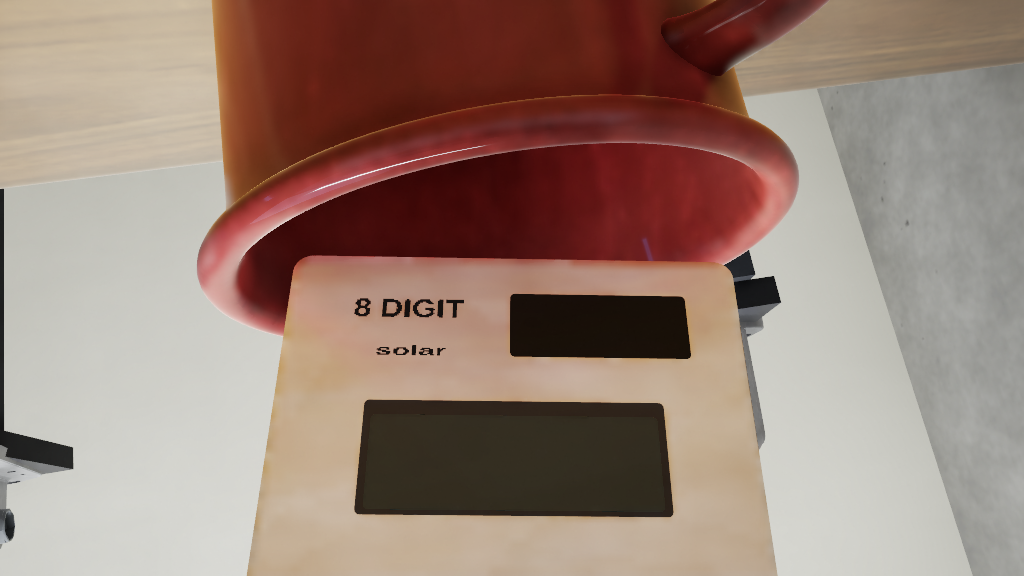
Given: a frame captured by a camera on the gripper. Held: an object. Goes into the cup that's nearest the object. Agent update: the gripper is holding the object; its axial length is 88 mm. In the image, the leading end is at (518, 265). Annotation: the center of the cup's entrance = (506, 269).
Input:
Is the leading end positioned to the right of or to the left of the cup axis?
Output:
right
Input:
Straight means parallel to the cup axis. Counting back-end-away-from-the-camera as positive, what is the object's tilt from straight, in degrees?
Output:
-14 degrees
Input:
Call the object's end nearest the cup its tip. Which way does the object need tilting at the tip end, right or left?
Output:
Left
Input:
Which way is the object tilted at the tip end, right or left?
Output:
Right
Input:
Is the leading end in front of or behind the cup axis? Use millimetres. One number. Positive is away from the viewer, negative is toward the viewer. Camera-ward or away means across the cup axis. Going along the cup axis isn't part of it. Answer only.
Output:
-22.3
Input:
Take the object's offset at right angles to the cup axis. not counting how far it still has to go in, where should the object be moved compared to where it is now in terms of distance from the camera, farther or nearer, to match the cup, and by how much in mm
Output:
farther, 22.3 mm
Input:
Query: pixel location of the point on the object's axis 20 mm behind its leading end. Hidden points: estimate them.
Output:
(514, 410)
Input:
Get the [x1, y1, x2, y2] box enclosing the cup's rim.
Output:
[230, 146, 772, 341]
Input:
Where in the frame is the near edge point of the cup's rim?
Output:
(484, 159)
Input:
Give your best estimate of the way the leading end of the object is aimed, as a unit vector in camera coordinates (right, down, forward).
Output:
[0.03, -0.87, 0.50]
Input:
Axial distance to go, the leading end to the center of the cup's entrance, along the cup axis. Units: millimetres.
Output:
6.7 mm
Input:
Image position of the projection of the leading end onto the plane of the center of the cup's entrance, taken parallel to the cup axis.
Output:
(509, 218)
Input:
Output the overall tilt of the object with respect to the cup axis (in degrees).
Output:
18°
